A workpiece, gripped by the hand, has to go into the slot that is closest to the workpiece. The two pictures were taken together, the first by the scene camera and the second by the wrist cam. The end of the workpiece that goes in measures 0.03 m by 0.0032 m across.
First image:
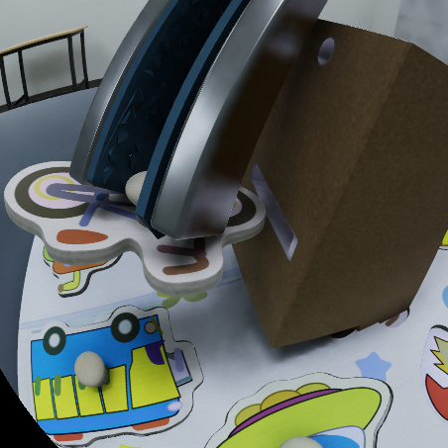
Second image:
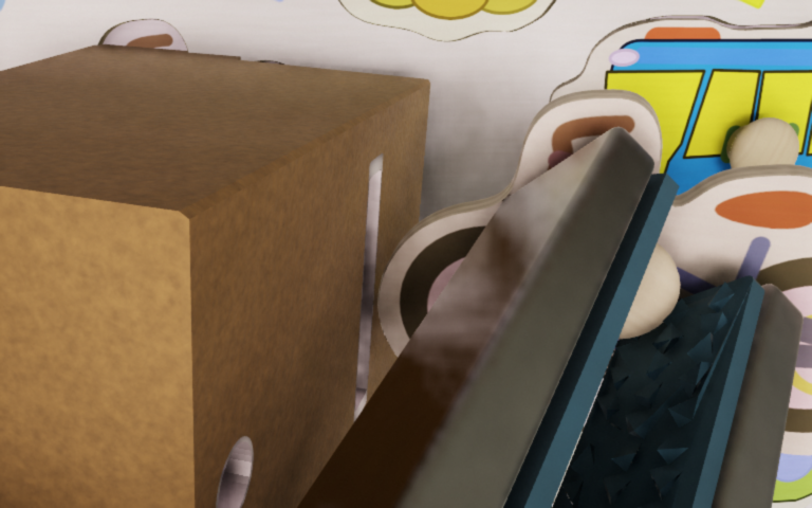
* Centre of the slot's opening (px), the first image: (268, 203)
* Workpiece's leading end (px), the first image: (262, 207)
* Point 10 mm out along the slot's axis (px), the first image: (234, 202)
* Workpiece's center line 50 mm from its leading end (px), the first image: (82, 192)
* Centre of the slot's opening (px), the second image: (368, 293)
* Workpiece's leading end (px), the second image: (380, 292)
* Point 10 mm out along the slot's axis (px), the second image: (440, 304)
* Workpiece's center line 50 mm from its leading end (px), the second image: (759, 357)
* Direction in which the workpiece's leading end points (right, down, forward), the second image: [-0.98, -0.16, 0.16]
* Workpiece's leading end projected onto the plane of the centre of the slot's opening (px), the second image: (371, 291)
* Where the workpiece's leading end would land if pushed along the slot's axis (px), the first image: (266, 207)

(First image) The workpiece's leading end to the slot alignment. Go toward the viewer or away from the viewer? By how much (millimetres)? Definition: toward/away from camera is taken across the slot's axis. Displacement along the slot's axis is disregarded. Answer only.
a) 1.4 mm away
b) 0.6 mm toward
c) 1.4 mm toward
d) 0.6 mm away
c

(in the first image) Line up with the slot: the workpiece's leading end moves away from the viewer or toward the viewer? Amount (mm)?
Toward, 1.4 mm

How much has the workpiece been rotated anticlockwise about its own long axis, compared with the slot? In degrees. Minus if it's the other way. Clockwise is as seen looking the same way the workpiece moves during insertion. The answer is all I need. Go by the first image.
9.4

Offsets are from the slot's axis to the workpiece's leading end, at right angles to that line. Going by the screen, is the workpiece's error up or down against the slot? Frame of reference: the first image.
The error is down on the screen.

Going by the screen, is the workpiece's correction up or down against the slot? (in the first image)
The correction is up on the screen.

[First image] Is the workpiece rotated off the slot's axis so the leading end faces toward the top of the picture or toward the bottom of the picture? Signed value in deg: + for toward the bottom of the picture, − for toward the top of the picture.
0.4

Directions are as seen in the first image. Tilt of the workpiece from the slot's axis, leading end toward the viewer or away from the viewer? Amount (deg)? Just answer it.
Toward, 1.1 deg

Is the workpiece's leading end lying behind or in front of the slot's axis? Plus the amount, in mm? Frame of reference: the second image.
Behind, 1.8 mm

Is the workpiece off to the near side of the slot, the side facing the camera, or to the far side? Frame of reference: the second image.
far
